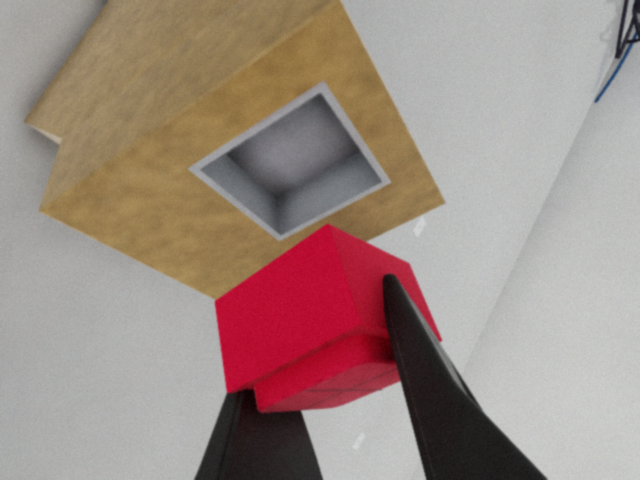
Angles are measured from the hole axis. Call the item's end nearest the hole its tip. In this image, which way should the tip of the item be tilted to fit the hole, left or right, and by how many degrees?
Right, 4 degrees

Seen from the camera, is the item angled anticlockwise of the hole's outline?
Yes

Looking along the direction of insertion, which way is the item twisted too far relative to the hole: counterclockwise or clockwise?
counterclockwise

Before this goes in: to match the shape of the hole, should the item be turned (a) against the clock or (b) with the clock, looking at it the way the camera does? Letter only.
b

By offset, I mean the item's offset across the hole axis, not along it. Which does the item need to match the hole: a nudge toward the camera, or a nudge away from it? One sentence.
It needs a nudge toward the camera.

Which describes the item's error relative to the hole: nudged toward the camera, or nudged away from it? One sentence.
It's nudged away from the camera.

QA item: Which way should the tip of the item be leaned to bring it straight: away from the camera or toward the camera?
The tip should be leaned 6° away from the camera.

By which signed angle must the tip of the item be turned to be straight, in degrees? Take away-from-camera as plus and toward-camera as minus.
+6°

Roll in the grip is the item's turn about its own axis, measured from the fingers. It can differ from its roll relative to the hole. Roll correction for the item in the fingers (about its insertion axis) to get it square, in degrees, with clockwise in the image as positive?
10°

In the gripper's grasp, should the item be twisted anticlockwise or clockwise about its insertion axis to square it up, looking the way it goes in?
Clockwise
